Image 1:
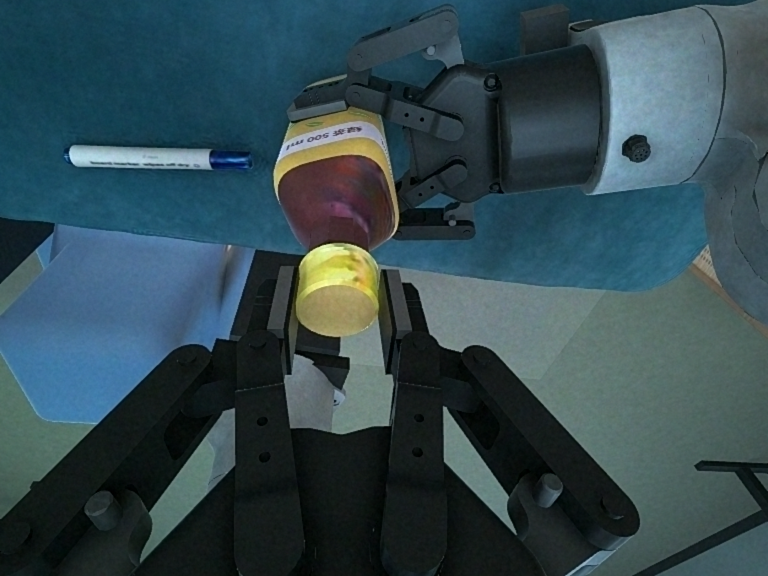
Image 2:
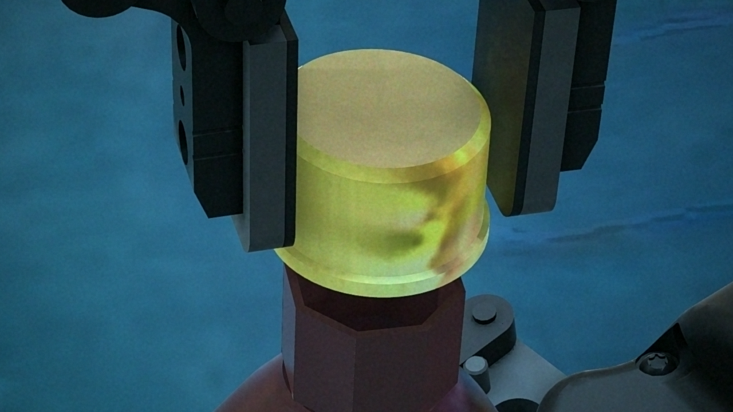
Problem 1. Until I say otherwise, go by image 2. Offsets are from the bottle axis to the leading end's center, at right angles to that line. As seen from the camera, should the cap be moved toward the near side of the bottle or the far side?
near
